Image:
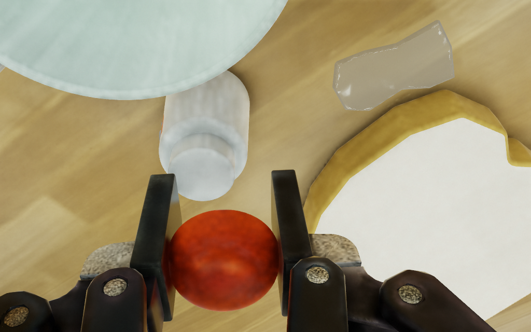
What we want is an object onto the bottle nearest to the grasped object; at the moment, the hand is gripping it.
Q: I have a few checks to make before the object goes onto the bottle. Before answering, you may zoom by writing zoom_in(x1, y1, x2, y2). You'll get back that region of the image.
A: zoom_in(140, 100, 350, 310)
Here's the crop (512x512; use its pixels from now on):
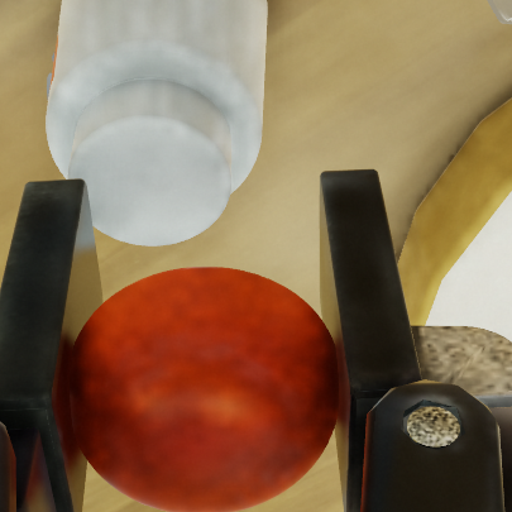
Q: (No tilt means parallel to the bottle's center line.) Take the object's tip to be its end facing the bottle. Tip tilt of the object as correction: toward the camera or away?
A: As correction, the tip should be tilted 6° toward the camera.
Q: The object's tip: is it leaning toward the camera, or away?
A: away
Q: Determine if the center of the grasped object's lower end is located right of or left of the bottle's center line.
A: Right
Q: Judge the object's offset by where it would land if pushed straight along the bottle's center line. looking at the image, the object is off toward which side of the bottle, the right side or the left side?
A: the right side
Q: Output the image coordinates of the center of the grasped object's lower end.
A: [205, 372]
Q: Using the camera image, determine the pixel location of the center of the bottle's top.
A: [149, 186]
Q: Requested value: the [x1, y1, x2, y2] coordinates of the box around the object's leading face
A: [69, 263, 338, 469]
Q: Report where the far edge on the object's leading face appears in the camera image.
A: [198, 469]
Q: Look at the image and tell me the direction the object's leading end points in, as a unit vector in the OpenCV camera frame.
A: [-0.07, -0.50, 0.86]
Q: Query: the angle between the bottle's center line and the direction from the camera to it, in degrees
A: 38
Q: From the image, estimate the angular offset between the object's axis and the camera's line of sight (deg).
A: 41
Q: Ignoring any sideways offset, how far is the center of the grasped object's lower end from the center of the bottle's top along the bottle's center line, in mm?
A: 33.2 mm
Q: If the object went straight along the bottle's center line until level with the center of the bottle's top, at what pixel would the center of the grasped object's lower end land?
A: [209, 190]
